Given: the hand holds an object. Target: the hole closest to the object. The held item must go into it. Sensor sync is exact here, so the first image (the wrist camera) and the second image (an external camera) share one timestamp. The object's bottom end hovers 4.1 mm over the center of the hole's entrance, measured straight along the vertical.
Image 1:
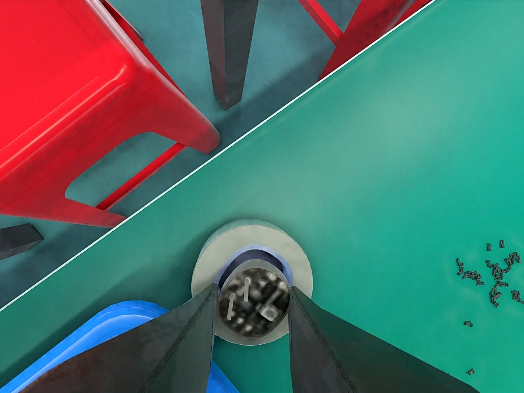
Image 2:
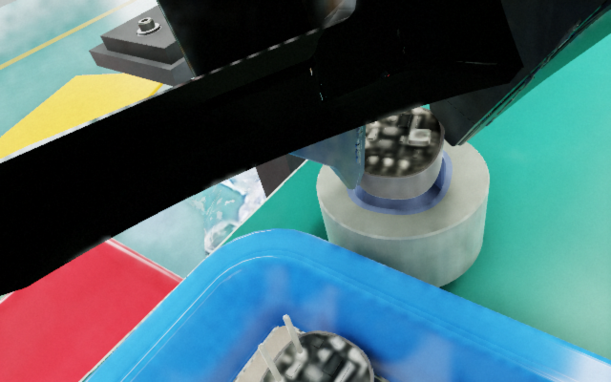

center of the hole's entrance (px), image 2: (398, 173)
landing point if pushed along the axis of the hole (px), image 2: (399, 175)
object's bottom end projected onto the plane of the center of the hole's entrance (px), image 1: (253, 287)
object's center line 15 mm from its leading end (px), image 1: (254, 309)
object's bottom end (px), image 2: (398, 164)

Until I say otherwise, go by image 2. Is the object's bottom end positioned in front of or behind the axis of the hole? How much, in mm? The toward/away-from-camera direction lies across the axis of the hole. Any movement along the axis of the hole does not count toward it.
0.6 mm in front

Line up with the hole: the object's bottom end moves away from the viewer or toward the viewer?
away
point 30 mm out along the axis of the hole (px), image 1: (261, 315)
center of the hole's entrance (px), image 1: (253, 285)
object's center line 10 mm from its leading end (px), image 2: (395, 139)

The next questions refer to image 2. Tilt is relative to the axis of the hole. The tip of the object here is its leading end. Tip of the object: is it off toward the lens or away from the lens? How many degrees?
Away from the lens, 8°

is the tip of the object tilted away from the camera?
yes
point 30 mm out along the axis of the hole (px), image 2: (392, 83)
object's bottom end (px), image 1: (254, 290)

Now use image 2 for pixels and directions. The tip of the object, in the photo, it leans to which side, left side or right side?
right

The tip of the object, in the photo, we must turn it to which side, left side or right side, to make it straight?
left
